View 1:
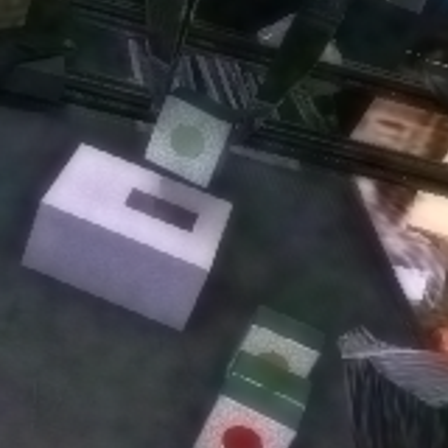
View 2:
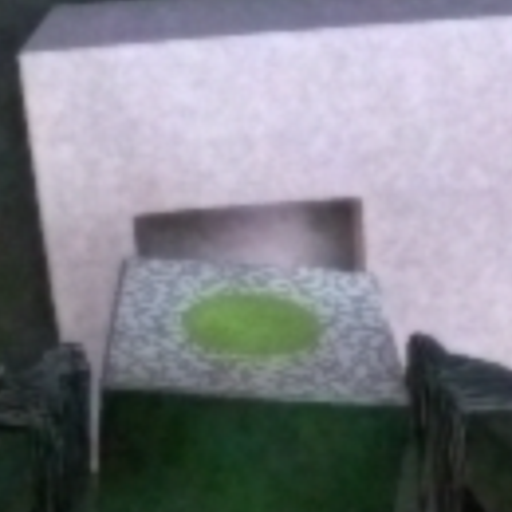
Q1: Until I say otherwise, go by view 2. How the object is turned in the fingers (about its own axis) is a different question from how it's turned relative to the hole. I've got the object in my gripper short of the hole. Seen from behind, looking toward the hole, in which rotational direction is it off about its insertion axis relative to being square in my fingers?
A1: Clockwise
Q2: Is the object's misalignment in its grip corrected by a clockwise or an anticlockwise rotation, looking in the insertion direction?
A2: Anticlockwise
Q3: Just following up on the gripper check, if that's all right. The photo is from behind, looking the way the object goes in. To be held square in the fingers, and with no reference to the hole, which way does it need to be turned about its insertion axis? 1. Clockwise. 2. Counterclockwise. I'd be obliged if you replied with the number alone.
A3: 2
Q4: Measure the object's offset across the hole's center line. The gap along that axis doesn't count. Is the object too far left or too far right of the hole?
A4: left
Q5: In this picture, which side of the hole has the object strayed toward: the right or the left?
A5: It has strayed toward the left.
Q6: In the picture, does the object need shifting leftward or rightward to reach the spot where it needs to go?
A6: It needs shifting rightward.
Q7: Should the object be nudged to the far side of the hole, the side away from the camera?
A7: Yes
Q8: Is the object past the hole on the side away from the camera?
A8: No
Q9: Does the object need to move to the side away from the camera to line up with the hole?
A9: Yes
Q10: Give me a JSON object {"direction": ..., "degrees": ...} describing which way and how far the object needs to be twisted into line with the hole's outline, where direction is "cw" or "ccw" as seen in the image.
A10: {"direction": "ccw", "degrees": 8.9}
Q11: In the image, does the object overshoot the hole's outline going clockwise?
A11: Yes.
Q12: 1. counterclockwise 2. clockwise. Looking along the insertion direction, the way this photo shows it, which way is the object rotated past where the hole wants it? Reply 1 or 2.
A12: 2
